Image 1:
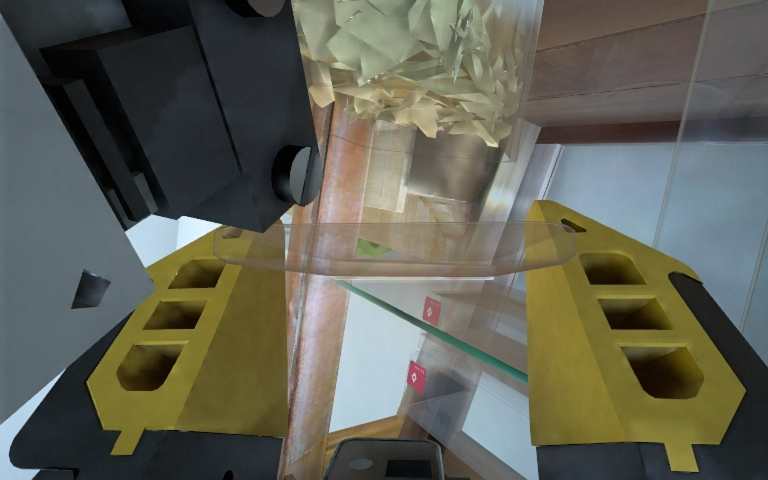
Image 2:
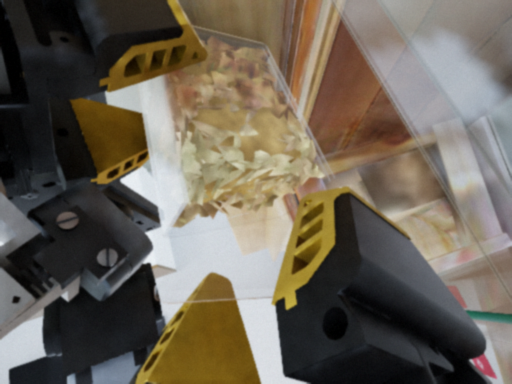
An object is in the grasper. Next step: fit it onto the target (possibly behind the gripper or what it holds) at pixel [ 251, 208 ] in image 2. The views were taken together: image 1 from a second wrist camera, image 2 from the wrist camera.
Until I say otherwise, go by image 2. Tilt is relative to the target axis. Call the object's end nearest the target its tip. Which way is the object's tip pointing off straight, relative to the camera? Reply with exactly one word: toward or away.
away
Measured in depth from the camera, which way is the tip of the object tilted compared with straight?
Away from the camera
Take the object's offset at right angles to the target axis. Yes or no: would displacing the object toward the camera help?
No
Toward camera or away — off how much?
14.5 mm toward the camera.
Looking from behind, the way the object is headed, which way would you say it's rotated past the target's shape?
Clockwise.
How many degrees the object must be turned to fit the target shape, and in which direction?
17° counterclockwise
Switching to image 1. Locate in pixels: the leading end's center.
(401, 249)
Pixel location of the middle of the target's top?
(392, 132)
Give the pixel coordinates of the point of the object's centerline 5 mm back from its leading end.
(401, 267)
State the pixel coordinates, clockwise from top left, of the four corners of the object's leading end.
(190, 223), (595, 219), (495, 260), (327, 260)
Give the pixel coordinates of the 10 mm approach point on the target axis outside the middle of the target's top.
(387, 165)
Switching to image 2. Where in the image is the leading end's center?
(268, 261)
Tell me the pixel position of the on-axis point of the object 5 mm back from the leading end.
(272, 271)
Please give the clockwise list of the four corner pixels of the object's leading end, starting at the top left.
(146, 292), (236, 206), (368, 237), (284, 288)
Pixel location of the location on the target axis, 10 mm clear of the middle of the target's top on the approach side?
(256, 224)
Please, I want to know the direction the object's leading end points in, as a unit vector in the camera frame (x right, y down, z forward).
[-0.29, -0.77, 0.56]
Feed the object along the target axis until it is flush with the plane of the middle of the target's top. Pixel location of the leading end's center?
(248, 201)
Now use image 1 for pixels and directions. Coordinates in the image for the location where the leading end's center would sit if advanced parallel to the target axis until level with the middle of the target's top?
(421, 129)
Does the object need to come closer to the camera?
No.
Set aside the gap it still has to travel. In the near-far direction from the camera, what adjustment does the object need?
Move it farther from the camera.
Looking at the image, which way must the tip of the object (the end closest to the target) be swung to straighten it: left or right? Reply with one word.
right
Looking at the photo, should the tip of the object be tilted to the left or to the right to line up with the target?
To the right.
